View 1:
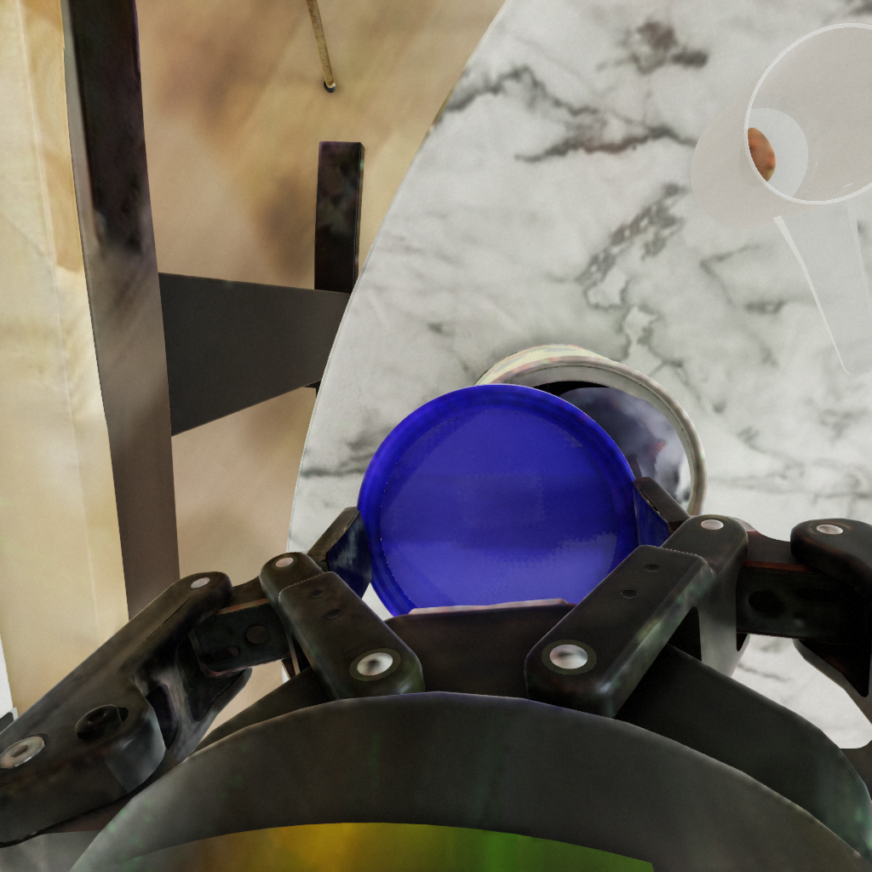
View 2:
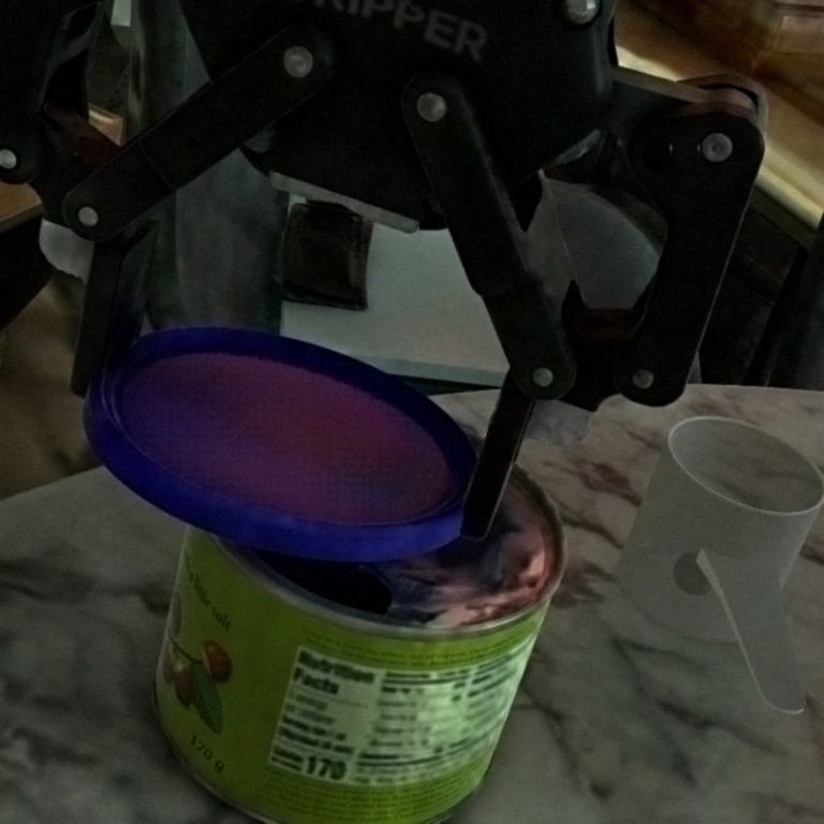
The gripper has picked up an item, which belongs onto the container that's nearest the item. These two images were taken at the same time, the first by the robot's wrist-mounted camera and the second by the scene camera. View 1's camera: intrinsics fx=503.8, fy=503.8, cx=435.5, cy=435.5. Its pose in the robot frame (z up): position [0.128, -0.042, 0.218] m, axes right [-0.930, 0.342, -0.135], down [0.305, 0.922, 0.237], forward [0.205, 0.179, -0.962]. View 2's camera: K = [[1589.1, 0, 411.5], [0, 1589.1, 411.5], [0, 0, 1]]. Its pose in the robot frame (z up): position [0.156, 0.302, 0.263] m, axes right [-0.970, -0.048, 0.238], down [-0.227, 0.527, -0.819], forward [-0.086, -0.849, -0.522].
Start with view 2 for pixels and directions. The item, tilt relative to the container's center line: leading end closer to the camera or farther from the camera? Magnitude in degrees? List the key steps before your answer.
If it were straight, the item would be seen about 56° from end-on
It's seen about 63° from end-on
Its tail end leans 63 - 56 = 7° farther from the camera, so its leading end points closer to the camera
=> Closer, 7°
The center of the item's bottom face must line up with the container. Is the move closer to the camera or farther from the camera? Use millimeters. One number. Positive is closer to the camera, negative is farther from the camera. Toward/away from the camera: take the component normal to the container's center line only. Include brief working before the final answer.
View 2: leading end at [283, 449], container at [384, 502]
View 1: leading end at [494, 524], container at [567, 489]
Let g be the gap along the axis, d the offset away from view 2's camera, and s the offset to the right in view 2
s ≈ -24.2 mm
In view 2 it looks 4.9 mm out along the axis: 0.82 g + 0.57 d + 0.02 s = 4.9
In view 1 it looks 3.9 mm out along the axis: 0.35 g - 0.93 d + 0.07 s = 3.9
Solving: g = 8.5 mm, d = -2.8 mm
=> -2.8
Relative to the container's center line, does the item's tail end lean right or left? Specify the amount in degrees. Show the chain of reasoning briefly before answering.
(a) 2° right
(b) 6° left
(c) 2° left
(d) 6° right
Leading end at [283, 449]
10 mm back along its center line: [295, 409]
If it were straight, that would be at [292, 411]
The difference has a component of 1.7 px right
At about 4.72 px/mm, that's 1.7 / 4.72 = 0.4 mm
Its tail end leans asin(0.4 / 10) = 2° that way, so its leading end points left
=> a
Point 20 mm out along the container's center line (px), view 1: [575, 513]
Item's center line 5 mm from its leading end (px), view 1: [494, 528]
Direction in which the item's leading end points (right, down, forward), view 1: [0.13, -0.11, 0.98]
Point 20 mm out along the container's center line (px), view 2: [406, 428]
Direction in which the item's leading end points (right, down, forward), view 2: [-0.28, 0.86, 0.42]
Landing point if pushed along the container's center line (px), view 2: [275, 481]
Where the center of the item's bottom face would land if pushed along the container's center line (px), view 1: [495, 513]
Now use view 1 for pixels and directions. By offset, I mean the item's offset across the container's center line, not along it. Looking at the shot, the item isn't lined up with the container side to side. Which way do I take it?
Right
